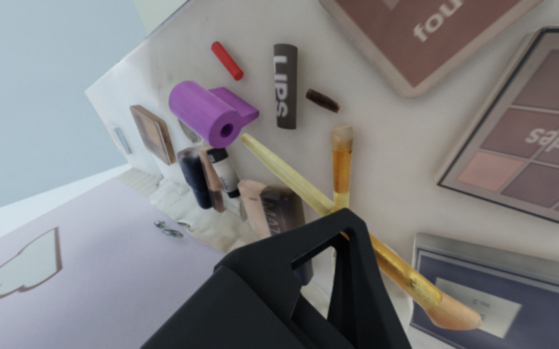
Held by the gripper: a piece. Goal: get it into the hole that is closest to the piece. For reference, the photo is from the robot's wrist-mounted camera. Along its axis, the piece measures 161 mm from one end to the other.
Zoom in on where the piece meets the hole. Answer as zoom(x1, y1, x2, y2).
zoom(180, 90, 280, 190)
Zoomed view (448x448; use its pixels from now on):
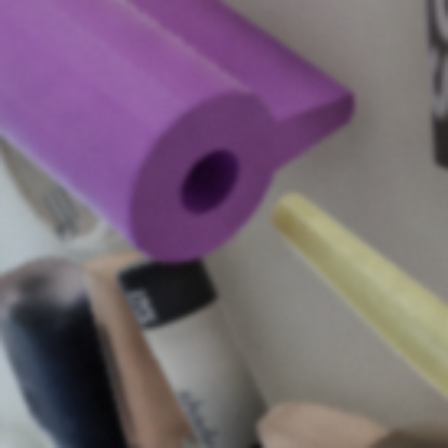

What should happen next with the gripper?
Tilt the piece's rear end 2.5° toward the top of the picture and 3.2° further from the camera, pivoting on its leading end. Move the piece 4.0 mm toward the bottom of the picture and 4.1 mm nearer to the camera. Then guide it straight in.

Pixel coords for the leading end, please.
(283, 208)

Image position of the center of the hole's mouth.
(210, 182)

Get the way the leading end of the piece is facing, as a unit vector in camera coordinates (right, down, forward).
[-0.73, -0.62, 0.28]

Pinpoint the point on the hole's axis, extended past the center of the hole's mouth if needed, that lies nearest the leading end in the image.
(258, 219)

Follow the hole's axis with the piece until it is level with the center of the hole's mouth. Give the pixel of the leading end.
(236, 172)

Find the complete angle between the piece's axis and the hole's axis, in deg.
4.0°
